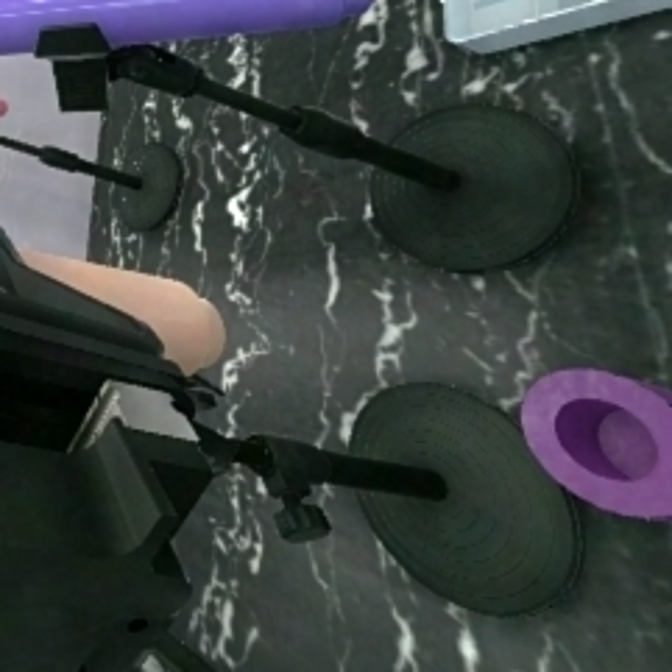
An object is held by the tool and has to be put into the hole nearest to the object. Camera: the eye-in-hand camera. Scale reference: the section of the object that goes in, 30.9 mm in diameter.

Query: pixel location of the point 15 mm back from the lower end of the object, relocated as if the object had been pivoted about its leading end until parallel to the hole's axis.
(161, 323)
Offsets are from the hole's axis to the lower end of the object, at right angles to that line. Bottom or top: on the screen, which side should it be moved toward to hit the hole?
bottom
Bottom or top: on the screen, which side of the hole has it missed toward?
top
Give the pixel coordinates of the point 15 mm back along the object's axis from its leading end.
(164, 327)
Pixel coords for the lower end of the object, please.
(198, 331)
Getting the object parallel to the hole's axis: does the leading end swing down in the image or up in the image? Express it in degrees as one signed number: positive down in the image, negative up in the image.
+4
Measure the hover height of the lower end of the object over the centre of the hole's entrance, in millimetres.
221.8 mm
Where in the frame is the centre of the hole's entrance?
(602, 438)
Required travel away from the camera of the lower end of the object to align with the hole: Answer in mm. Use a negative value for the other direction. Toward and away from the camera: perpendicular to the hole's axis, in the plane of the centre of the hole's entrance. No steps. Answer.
-0.1
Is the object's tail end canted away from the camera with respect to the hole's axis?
no
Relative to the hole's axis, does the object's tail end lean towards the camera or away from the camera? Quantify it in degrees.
towards, 6 deg
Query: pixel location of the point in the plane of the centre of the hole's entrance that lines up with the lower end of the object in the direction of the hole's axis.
(601, 426)
